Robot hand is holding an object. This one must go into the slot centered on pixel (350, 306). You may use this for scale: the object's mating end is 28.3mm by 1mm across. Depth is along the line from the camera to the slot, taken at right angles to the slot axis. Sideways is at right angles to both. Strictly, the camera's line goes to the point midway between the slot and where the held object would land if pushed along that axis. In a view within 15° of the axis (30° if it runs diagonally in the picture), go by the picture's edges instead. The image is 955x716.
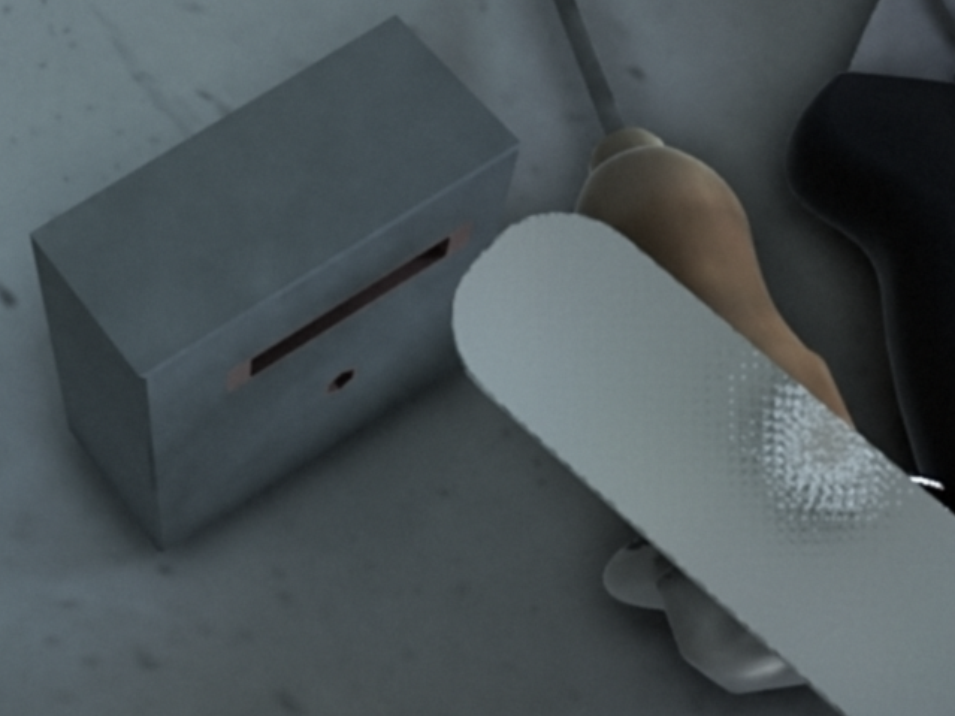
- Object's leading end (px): x=481, y=251
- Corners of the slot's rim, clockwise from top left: x=250, y=359, x=450, y=235, x=446, y=255, x=250, y=377
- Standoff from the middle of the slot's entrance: 7.8 mm
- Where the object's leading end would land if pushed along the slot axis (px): x=443, y=209
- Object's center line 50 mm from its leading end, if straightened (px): x=762, y=554

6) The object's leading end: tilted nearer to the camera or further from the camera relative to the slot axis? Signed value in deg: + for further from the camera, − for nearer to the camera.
-20

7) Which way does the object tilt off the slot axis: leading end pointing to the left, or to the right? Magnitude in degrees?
Left, 7 degrees

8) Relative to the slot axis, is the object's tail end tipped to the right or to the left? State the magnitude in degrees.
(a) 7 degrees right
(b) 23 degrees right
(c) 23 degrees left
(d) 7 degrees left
a

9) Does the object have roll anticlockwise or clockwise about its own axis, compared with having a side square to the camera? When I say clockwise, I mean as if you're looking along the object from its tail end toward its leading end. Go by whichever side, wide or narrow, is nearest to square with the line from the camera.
Clockwise

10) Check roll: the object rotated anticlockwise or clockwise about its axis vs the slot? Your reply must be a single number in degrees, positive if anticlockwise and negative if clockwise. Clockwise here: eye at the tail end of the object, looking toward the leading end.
1

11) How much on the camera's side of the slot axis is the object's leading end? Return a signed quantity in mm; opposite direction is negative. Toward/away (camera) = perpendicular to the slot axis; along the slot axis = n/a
4.6
